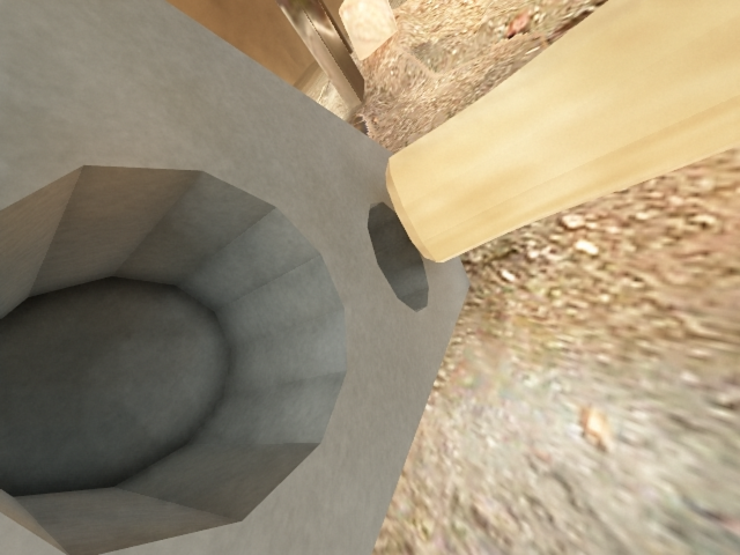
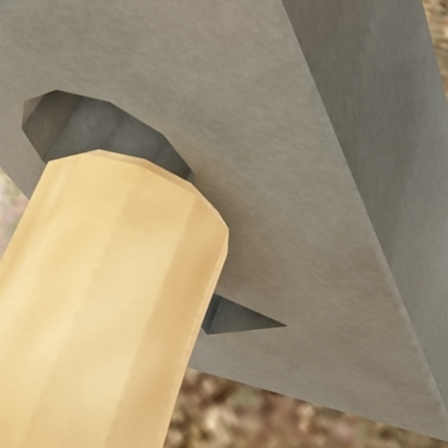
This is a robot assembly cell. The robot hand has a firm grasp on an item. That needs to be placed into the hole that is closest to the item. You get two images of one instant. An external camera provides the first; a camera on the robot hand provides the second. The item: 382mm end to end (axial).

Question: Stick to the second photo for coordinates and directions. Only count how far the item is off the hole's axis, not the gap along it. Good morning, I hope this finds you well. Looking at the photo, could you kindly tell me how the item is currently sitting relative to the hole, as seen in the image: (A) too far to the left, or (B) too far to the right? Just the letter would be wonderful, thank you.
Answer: B
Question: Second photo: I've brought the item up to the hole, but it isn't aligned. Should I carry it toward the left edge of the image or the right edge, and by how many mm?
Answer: The left edge, 8.4 mm
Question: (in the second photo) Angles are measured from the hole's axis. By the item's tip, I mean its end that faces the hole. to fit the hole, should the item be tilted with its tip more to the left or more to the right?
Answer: right
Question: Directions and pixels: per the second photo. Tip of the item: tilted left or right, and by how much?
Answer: Left by 4°
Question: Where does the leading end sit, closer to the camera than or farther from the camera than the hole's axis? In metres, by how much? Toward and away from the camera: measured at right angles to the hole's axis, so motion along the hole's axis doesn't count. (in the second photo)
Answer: Closer, 0.0050 m
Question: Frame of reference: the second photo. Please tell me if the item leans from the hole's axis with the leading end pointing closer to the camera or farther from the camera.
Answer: Closer
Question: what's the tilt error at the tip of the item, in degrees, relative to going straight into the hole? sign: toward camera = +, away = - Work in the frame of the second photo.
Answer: +2°
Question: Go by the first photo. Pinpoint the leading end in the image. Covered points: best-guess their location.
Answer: (410, 216)
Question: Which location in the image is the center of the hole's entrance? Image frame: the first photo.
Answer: (402, 255)
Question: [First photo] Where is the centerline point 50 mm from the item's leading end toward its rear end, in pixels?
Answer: (627, 98)
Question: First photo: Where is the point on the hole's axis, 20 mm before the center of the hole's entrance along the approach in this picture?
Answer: (470, 225)
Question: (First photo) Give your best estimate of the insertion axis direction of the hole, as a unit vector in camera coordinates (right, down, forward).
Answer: [-0.81, 0.34, 0.49]
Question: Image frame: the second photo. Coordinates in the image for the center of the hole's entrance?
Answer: (106, 158)
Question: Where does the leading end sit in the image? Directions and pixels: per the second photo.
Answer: (140, 198)
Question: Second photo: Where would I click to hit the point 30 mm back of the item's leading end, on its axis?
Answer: (64, 377)
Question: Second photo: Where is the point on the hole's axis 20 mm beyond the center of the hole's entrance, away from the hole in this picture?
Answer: (51, 254)
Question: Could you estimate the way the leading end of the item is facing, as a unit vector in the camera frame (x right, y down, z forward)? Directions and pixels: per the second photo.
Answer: [0.36, -0.77, 0.53]
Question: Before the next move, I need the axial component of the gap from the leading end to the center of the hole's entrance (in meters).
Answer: 0.0061 m
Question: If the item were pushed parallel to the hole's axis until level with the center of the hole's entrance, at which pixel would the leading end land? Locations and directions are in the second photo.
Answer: (155, 169)
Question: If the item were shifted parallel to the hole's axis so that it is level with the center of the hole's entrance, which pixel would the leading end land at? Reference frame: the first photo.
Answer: (392, 225)
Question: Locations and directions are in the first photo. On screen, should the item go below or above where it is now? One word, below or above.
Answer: below
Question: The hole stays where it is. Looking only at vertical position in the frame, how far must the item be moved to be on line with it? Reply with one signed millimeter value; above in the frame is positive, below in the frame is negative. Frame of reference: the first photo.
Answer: -9.3 mm
